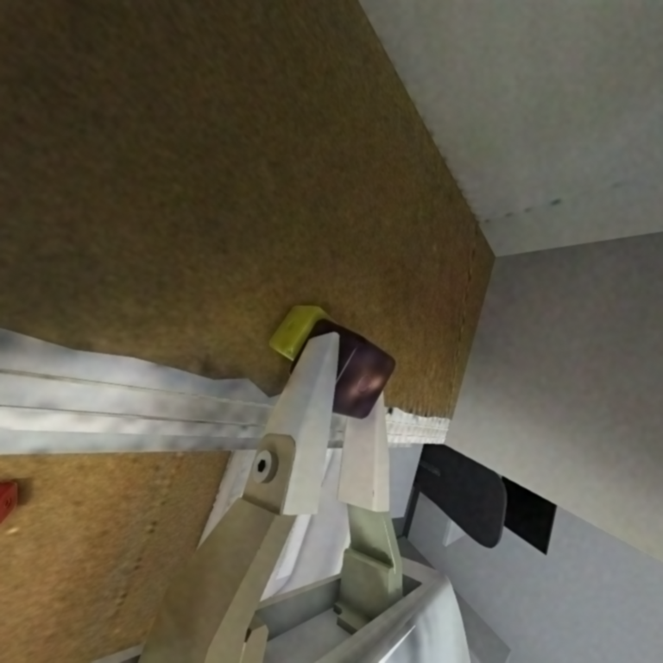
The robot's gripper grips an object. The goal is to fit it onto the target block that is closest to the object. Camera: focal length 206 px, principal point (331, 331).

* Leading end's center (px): (323, 353)
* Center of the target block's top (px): (322, 343)
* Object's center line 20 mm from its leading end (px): (344, 368)
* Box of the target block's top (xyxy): [287, 305, 351, 379]
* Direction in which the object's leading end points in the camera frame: [-0.56, -0.30, 0.77]
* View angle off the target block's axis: 33°
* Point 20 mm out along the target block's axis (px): (342, 349)
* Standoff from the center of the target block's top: 7.3 mm
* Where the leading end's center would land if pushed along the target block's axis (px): (317, 351)
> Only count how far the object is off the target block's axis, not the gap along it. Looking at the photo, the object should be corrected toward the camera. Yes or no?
No
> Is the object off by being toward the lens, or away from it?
Toward the lens, 2.1 mm.
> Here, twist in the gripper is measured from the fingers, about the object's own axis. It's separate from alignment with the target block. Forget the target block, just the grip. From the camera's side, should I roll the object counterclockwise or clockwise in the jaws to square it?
clockwise
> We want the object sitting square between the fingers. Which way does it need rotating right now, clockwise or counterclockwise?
It needs rotating clockwise, by 8°.
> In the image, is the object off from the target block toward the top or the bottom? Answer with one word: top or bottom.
bottom
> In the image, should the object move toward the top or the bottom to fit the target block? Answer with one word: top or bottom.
top
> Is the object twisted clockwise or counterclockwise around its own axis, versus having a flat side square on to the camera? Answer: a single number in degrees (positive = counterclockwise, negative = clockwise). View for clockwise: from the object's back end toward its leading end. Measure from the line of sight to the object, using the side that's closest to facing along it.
7
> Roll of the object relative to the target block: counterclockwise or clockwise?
Counterclockwise
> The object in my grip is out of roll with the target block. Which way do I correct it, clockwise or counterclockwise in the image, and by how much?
Clockwise, by 9°.
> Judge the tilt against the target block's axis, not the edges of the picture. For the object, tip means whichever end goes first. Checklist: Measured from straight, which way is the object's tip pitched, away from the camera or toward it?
The tip is pitched 5° toward the camera.
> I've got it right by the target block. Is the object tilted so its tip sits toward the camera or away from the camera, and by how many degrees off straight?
Tip toward the camera, 5°
